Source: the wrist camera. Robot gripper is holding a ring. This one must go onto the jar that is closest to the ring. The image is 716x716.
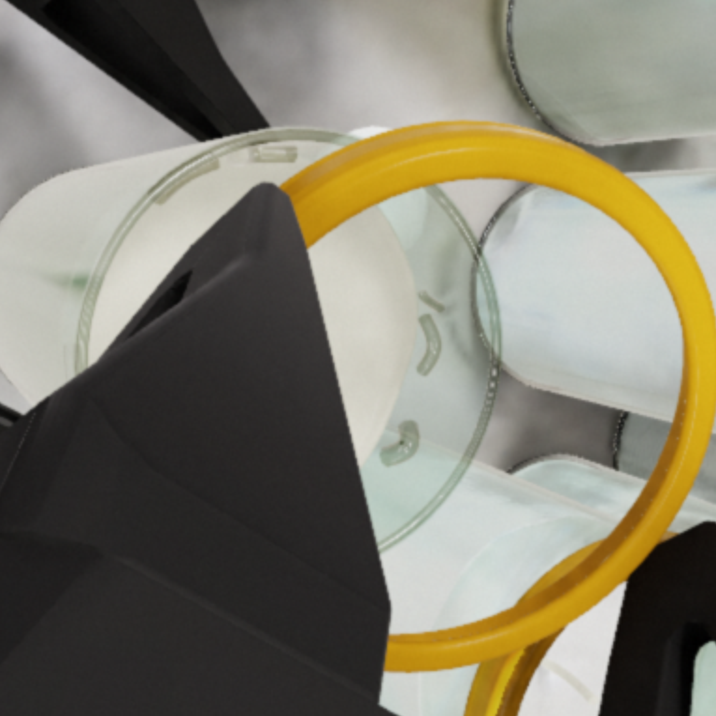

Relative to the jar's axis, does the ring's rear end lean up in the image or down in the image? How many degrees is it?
15° down
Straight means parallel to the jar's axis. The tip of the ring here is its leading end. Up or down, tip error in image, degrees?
Up 15°
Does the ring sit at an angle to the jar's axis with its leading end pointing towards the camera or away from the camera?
away
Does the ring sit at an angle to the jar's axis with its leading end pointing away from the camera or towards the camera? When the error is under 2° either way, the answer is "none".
away
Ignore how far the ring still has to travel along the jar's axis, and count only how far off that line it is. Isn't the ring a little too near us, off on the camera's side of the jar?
No
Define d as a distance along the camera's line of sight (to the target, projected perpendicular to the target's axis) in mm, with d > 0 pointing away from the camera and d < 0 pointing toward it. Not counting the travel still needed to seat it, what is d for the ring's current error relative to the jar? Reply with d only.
10.0
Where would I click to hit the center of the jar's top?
[309, 360]
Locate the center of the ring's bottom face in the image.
[444, 404]
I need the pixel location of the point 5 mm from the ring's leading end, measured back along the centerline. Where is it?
[457, 419]
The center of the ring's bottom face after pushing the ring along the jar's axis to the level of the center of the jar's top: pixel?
[366, 379]
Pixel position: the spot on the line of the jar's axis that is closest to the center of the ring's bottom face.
[381, 384]
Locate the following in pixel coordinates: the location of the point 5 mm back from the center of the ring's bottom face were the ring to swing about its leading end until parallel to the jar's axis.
[462, 410]
